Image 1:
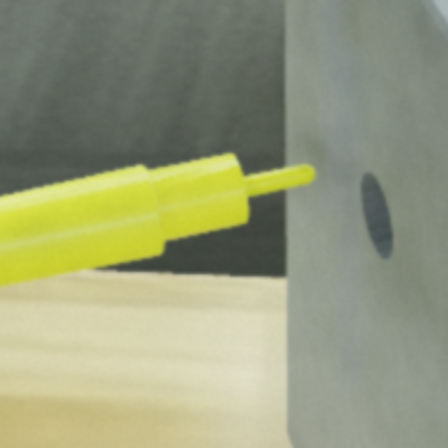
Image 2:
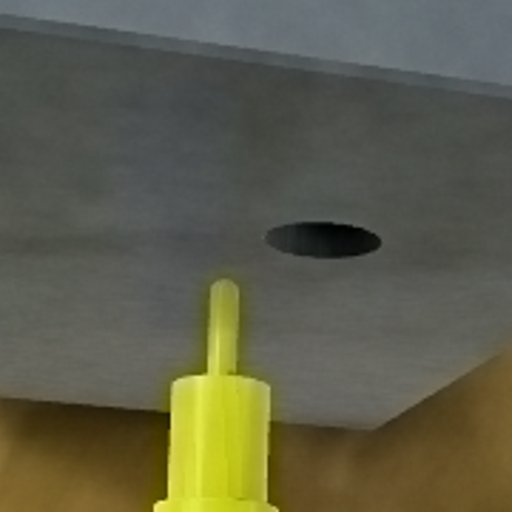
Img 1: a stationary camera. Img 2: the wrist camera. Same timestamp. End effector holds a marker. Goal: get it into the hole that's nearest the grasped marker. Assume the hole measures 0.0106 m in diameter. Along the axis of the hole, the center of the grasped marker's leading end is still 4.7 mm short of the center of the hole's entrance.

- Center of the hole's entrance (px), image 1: (376, 216)
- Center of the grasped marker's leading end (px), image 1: (314, 172)
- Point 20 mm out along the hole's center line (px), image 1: (212, 254)
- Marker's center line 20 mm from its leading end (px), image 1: (153, 206)
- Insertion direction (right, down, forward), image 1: [0.96, -0.24, 0.16]
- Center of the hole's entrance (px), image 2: (322, 240)
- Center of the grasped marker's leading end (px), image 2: (225, 279)
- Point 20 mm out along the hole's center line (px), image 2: (312, 460)
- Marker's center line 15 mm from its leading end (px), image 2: (219, 446)
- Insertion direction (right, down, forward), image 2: [0.05, -0.99, 0.12]
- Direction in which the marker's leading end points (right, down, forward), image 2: [0.03, -0.99, 0.15]
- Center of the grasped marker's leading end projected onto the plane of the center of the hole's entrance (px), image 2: (227, 227)
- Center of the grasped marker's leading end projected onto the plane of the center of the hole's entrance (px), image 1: (351, 163)
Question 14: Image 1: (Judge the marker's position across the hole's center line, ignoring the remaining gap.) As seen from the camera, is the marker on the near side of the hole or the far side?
far
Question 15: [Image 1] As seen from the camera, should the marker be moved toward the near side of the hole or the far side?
near
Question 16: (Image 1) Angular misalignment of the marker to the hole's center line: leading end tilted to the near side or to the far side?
Far side
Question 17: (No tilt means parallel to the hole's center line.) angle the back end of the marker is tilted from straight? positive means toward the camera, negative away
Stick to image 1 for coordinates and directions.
+2°
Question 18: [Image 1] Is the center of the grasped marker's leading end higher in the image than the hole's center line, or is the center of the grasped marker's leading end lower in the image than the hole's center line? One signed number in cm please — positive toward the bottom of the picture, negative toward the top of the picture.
-0.7
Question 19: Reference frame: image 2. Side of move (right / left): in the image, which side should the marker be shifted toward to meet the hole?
Right
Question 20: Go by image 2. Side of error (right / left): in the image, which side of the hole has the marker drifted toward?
Left
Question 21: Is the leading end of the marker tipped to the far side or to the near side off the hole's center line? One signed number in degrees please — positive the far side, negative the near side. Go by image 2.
+2
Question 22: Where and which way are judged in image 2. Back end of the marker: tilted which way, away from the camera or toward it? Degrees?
Toward the camera, 2°
